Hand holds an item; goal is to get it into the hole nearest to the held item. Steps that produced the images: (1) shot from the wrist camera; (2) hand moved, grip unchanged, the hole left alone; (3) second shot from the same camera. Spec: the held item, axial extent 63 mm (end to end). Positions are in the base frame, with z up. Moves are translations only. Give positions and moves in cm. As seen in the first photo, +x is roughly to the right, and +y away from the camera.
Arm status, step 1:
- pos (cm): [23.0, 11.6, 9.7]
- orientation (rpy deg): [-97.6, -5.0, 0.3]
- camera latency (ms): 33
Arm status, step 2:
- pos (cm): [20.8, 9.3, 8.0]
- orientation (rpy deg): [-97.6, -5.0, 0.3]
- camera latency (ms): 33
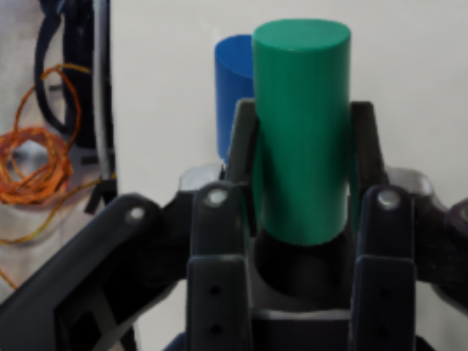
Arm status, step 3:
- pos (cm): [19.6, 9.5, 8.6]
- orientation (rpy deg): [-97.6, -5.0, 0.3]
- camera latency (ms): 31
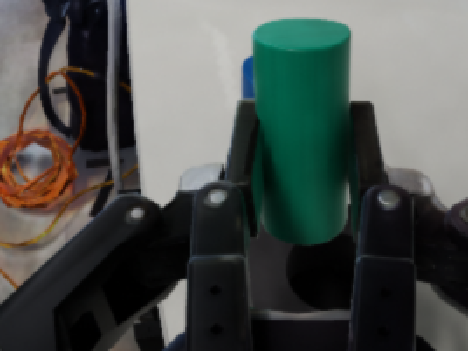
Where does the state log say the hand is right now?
[19.6, 9.5, 8.6]
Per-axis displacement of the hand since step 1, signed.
[-3.4, -2.1, -1.1]
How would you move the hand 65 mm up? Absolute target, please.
[19.6, 9.5, 15.1]
